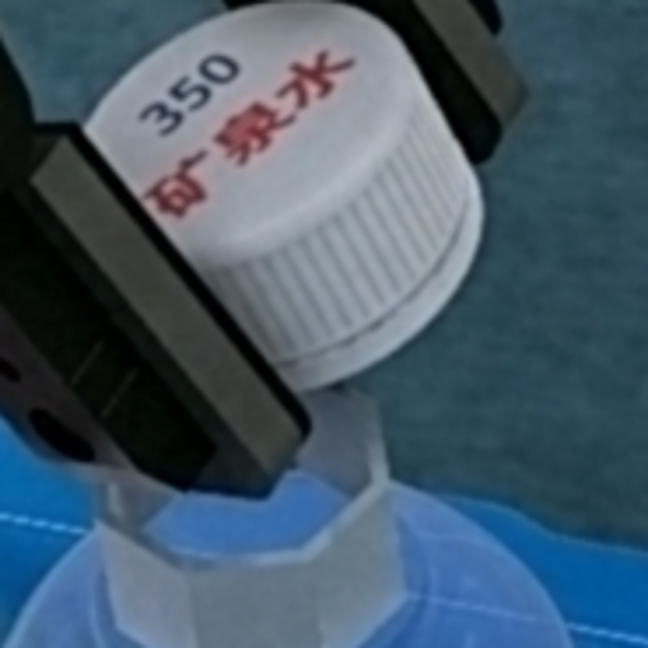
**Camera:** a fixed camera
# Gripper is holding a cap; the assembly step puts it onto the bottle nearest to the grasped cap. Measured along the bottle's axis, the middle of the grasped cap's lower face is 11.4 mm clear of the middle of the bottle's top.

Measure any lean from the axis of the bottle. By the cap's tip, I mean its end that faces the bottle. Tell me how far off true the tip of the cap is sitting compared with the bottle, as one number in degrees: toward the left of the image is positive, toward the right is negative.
-16°
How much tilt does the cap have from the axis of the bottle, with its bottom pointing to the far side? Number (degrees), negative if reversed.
1
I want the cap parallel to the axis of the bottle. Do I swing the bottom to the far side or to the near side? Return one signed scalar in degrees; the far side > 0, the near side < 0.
-1
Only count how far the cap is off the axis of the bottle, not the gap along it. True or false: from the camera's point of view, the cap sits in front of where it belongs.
False
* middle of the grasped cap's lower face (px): (308, 255)
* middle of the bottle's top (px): (237, 456)
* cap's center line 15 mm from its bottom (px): (240, 134)
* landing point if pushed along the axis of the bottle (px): (323, 353)
